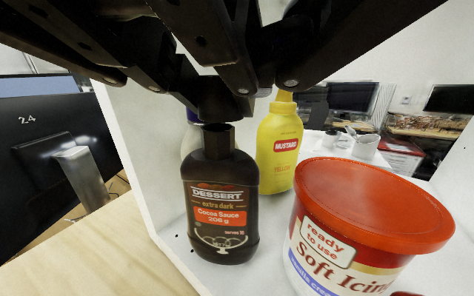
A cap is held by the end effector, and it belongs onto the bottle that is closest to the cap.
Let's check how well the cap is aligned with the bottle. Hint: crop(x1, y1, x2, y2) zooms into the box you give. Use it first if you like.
crop(150, 40, 260, 150)
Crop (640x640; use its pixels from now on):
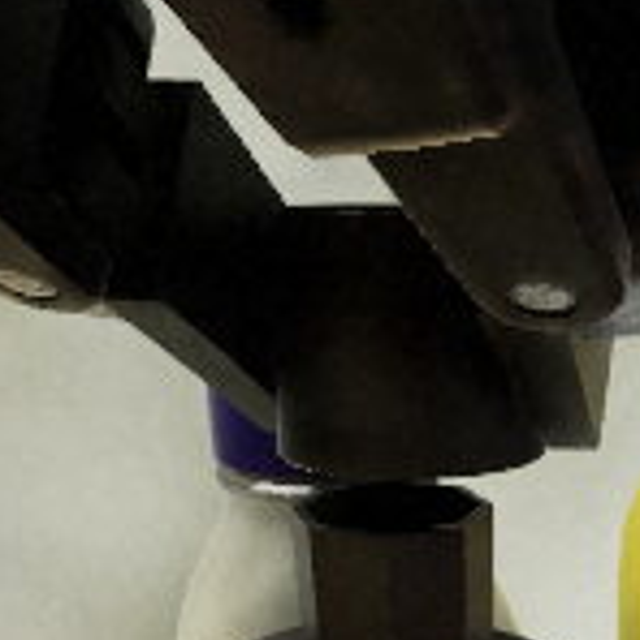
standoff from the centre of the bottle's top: 8.6 mm
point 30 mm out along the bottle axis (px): (379, 256)
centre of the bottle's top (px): (391, 505)
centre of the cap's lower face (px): (414, 448)
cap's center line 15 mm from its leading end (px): (410, 318)
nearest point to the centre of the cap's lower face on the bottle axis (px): (388, 439)
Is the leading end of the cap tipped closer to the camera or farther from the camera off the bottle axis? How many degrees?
1 degree closer
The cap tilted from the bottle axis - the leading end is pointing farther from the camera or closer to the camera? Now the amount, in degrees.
1 degree closer
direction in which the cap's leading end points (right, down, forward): [-0.02, 0.91, 0.40]
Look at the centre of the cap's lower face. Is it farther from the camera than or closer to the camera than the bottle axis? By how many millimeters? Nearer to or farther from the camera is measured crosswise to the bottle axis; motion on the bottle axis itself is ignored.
5.6 mm closer
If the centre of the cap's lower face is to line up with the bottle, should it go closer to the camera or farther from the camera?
farther
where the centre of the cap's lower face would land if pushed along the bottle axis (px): (416, 517)
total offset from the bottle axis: 6.4 mm
